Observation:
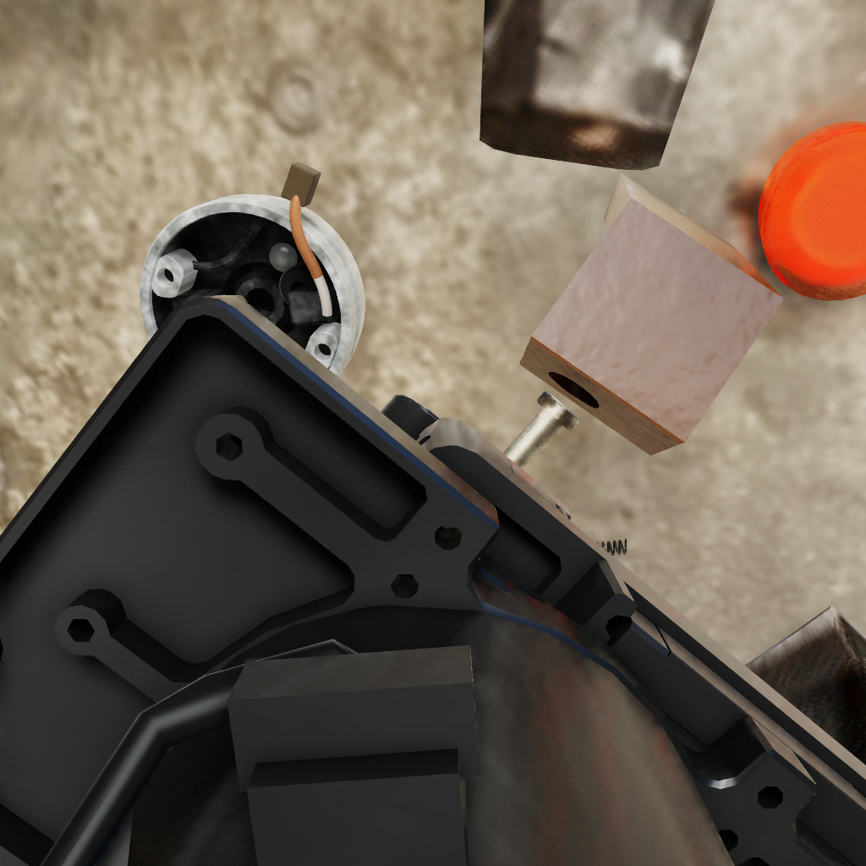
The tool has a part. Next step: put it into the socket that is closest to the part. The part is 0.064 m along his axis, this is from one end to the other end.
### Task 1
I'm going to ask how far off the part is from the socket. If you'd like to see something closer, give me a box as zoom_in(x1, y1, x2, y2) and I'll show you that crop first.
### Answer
zoom_in(500, 350, 630, 480)
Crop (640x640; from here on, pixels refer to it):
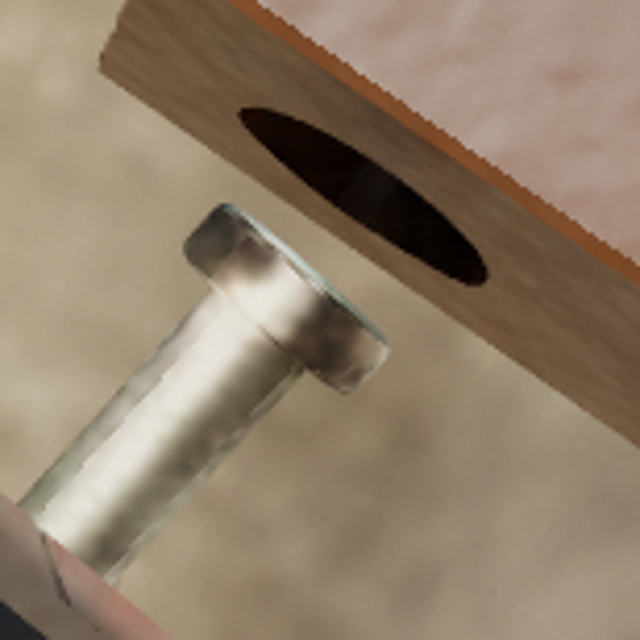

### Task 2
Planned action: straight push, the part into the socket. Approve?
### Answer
Not yet. Swing the part's tail end 7° right and 15° closer to the camera, pivoting on its leading end. Then guide it straight in.

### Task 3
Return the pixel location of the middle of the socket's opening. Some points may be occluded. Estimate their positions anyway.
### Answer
x=365, y=192

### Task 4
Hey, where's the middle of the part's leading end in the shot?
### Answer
x=311, y=270

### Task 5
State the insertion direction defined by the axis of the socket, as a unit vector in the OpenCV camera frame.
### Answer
[0.58, -0.81, 0.10]

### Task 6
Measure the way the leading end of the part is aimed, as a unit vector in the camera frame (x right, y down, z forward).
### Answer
[0.65, -0.74, -0.17]

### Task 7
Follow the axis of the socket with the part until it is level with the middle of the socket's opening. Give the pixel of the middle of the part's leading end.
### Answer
x=366, y=192

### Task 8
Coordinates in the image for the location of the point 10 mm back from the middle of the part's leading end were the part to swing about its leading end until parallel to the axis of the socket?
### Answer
x=175, y=462
